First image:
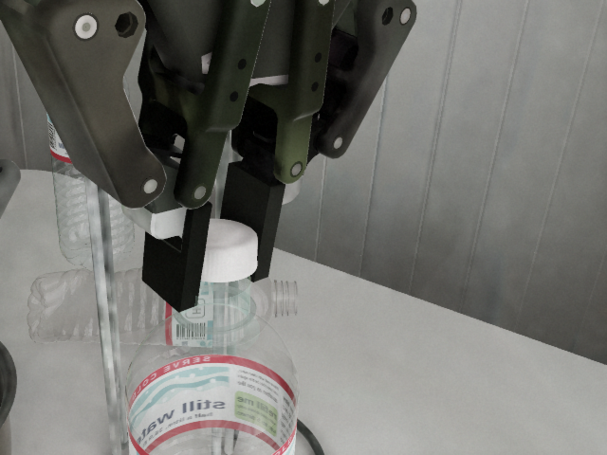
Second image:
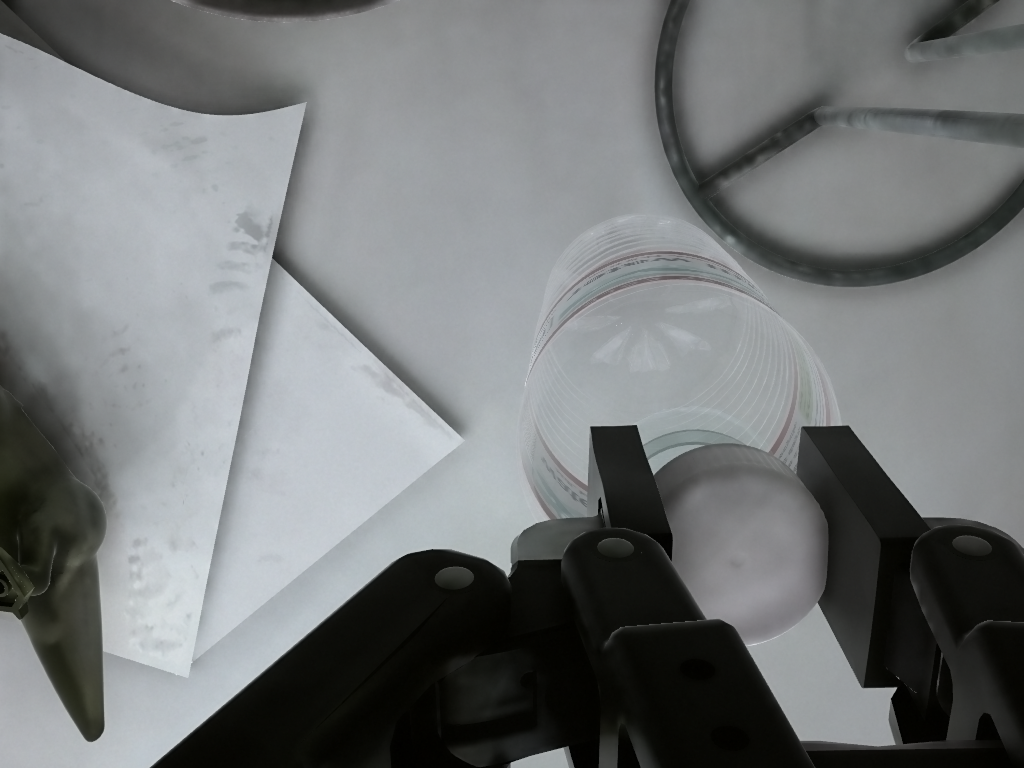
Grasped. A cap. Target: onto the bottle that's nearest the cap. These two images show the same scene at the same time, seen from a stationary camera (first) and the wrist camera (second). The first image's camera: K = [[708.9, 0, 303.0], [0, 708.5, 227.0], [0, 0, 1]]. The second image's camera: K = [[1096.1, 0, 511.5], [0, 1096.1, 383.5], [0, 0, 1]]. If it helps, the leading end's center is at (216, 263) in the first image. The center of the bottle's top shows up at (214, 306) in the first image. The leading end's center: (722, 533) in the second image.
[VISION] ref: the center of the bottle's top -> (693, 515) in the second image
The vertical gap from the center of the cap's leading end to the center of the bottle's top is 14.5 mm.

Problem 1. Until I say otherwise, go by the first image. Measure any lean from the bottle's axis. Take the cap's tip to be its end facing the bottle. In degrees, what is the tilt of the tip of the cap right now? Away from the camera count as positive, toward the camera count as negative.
-5.2°
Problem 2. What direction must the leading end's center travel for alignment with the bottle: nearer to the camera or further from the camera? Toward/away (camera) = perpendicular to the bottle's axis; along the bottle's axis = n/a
Nearer
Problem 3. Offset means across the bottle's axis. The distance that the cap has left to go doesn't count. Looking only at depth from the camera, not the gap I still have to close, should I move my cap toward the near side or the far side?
Toward the near side.
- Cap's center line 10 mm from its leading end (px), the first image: (217, 236)
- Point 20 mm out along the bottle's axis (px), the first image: (216, 255)
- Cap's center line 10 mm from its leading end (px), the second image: (736, 557)
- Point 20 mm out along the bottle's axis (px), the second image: (707, 567)
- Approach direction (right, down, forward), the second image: [0.06, -0.26, 0.96]
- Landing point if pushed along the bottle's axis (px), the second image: (711, 497)
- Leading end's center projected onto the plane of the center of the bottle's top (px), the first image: (215, 299)
